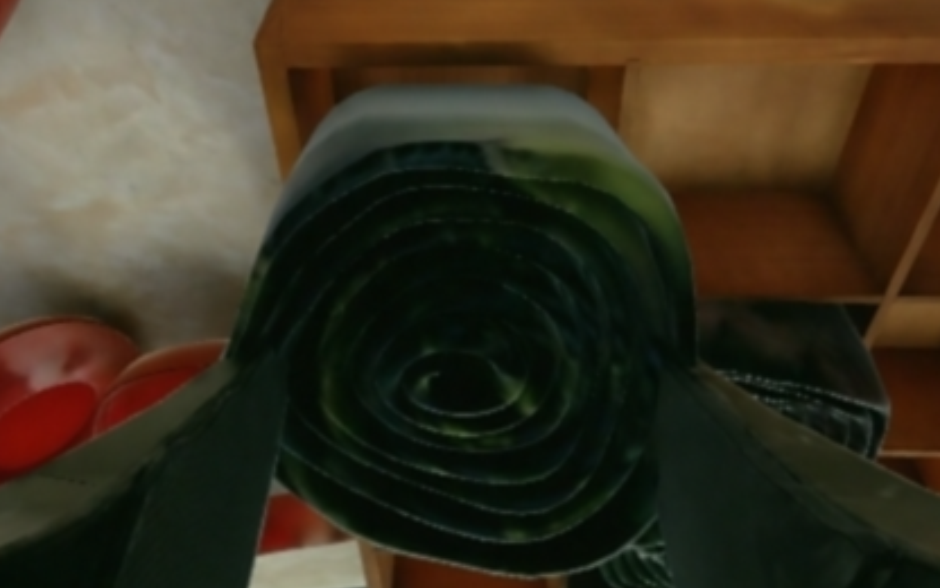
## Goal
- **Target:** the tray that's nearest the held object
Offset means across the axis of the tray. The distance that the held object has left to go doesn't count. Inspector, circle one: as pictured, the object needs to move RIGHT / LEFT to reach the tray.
Left
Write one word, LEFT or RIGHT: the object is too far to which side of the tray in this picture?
RIGHT
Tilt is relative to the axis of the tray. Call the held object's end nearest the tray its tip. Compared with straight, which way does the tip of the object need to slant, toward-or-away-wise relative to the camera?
Toward the camera
